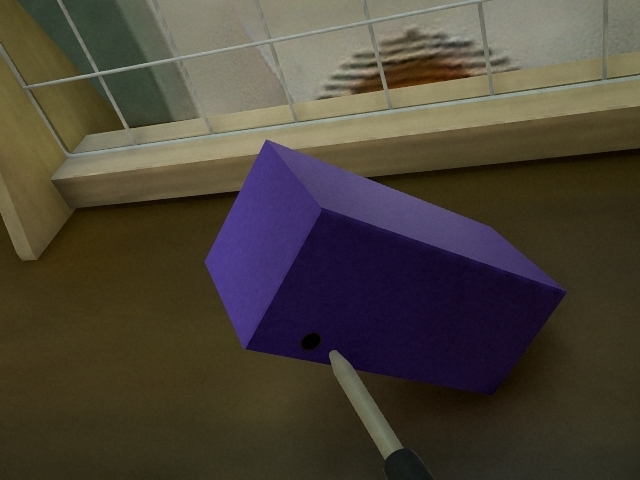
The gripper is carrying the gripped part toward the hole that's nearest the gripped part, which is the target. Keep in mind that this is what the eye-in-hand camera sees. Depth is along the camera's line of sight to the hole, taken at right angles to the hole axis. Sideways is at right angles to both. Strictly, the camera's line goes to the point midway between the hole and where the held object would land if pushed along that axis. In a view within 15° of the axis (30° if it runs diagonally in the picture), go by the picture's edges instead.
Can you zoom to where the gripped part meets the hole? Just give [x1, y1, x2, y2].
[280, 300, 440, 460]
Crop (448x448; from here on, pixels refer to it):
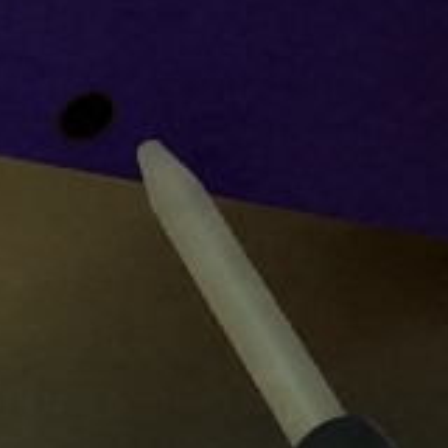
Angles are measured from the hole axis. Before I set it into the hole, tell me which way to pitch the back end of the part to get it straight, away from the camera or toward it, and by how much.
Toward the camera by 2°
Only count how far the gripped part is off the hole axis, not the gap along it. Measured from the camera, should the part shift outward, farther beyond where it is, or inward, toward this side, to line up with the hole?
Outward
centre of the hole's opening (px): (86, 116)
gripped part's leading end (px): (148, 150)
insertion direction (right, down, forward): [-0.37, -0.50, 0.78]
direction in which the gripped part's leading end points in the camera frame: [-0.38, -0.53, 0.76]
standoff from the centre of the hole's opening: 9.6 mm
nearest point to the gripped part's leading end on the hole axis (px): (125, 182)
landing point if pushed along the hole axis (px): (109, 85)
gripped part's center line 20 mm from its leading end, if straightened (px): (242, 304)
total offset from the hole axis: 3.9 mm
